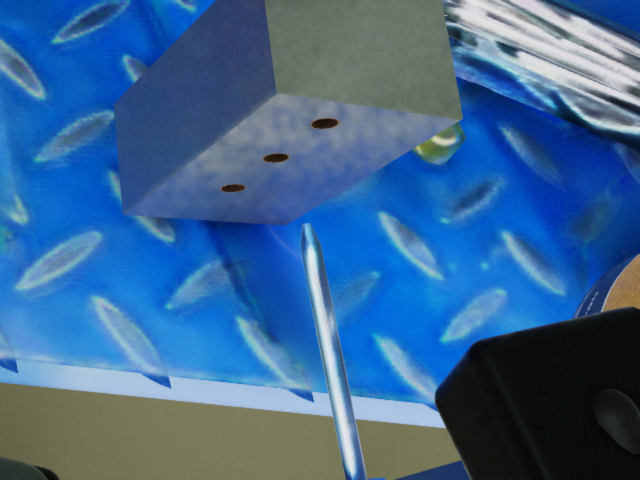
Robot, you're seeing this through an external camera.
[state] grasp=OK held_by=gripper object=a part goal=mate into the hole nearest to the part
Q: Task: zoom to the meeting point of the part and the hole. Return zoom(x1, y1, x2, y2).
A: zoom(210, 100, 430, 320)
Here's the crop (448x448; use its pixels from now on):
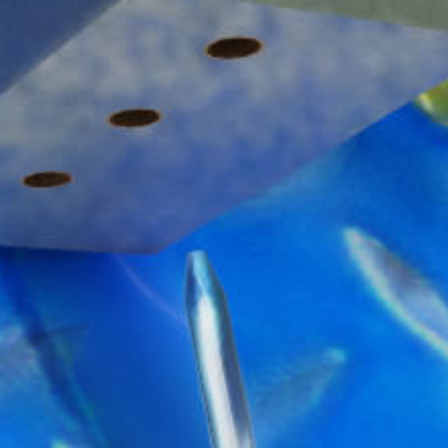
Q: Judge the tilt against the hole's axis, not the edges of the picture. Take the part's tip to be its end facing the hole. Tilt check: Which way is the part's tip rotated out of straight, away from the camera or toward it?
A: The tip is rotated 11° toward the camera.
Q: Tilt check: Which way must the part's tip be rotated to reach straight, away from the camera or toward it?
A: The tip must be rotated 11° away from the camera.
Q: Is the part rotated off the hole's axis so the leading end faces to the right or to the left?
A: left
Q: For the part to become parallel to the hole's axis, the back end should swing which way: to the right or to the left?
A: left
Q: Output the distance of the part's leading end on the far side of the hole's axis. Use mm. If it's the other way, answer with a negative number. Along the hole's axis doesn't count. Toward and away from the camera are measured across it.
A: 4.7
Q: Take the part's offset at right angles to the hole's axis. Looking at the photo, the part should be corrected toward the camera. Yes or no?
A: Yes
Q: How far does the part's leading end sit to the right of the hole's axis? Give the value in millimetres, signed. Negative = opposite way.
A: 5.8
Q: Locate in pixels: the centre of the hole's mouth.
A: (134, 118)
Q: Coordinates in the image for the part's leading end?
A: (195, 251)
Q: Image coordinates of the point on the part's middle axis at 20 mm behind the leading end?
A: (224, 397)
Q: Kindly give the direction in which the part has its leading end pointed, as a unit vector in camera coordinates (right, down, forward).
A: [-0.20, -0.98, 0.08]
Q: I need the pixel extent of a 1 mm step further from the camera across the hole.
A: 2.6
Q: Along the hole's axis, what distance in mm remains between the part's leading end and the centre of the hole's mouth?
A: 18.2 mm
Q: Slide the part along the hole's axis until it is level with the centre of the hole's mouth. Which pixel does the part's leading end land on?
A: (178, 124)
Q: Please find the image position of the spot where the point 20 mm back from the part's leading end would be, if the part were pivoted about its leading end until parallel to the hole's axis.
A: (214, 395)
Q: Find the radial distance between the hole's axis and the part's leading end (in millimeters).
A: 7.4 mm
